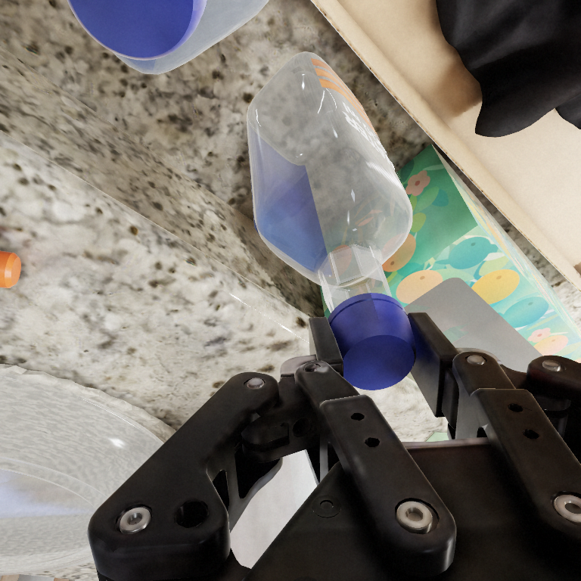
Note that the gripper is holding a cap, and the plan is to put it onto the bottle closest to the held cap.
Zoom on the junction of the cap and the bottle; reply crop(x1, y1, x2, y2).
crop(270, 240, 440, 410)
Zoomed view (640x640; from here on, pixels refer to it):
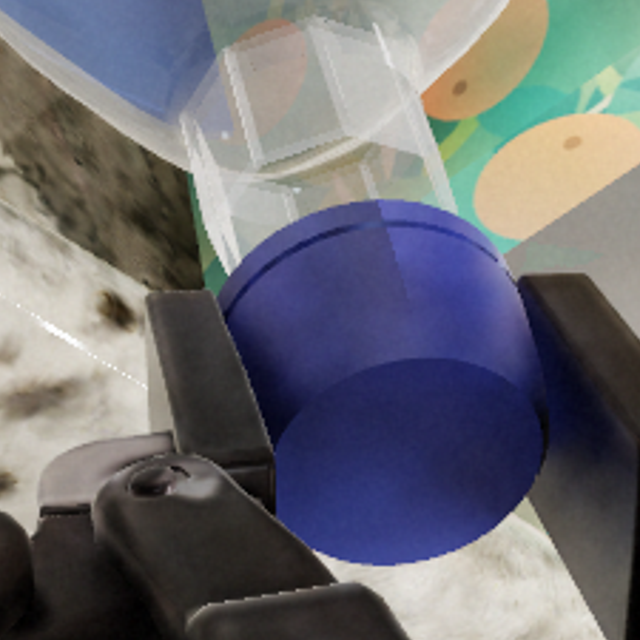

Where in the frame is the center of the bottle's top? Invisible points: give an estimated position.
x=331, y=220

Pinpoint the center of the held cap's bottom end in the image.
x=359, y=324

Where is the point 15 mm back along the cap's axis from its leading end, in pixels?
x=391, y=419

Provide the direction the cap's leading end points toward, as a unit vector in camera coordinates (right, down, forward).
[-0.06, -0.53, 0.85]

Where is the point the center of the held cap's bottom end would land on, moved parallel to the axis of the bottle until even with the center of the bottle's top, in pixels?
x=344, y=274

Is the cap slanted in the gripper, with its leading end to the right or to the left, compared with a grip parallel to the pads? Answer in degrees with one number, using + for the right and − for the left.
-1

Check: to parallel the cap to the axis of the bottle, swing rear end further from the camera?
yes

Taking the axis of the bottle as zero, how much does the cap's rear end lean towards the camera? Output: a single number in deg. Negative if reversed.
+12

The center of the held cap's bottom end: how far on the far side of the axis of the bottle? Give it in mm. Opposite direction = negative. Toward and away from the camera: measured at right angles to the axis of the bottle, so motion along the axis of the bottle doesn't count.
+8.6

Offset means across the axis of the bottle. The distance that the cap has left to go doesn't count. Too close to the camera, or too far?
Too far.
